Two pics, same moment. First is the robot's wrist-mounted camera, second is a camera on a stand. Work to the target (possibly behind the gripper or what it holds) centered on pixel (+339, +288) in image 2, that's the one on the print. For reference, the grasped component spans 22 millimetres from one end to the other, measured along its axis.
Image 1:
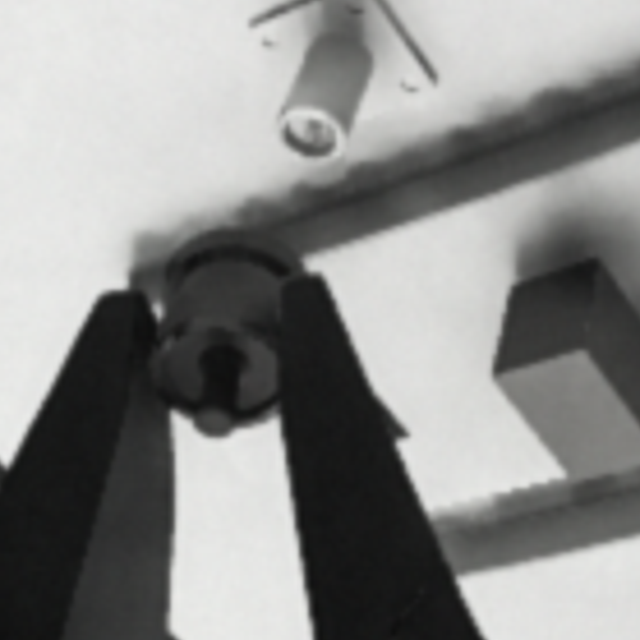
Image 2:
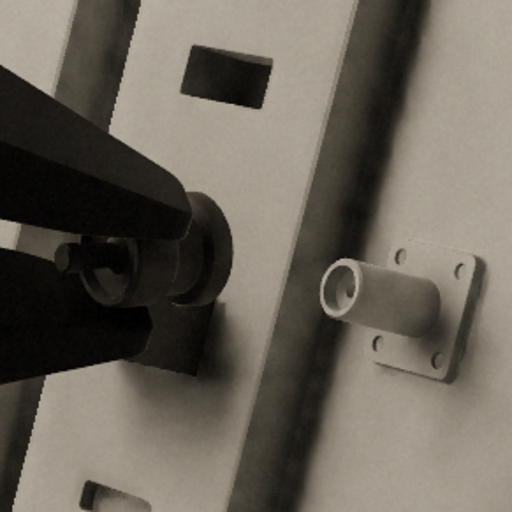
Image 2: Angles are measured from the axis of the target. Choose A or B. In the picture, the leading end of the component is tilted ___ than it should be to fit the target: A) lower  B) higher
B
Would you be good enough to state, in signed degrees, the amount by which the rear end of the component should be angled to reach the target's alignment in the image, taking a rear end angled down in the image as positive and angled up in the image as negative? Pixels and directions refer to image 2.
-14°
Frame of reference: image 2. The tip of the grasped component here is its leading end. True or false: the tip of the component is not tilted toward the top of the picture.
False
